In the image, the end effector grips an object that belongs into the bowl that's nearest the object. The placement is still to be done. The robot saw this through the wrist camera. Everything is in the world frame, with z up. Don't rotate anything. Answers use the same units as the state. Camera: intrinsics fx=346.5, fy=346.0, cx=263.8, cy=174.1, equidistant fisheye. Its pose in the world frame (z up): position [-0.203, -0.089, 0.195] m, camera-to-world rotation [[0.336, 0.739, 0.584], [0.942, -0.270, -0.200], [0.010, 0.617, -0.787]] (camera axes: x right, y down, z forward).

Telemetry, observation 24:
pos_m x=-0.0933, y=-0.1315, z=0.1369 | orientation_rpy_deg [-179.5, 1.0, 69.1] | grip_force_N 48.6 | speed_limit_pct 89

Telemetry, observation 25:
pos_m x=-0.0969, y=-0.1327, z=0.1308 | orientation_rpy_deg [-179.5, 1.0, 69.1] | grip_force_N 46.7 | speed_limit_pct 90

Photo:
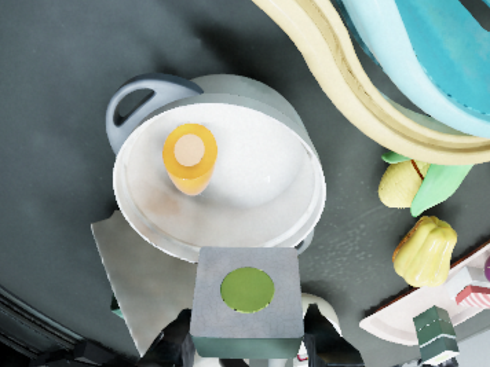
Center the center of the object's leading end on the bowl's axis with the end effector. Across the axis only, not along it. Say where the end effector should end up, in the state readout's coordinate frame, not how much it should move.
x=-0.0898, y=-0.1548, z=0.1308
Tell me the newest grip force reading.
46.7 N
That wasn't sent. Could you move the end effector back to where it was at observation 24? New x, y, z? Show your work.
Now at x=-0.0969, y=-0.1327, z=0.1308
Move by x=0.0036, y=0.0012, z=0.0061
x: -0.0969 + 0.0036 = -0.0933
y: -0.1327 + 0.0012 = -0.1315
z: 0.1308 + 0.0061 = 0.1369
Answer: x=-0.0933, y=-0.1315, z=0.1369
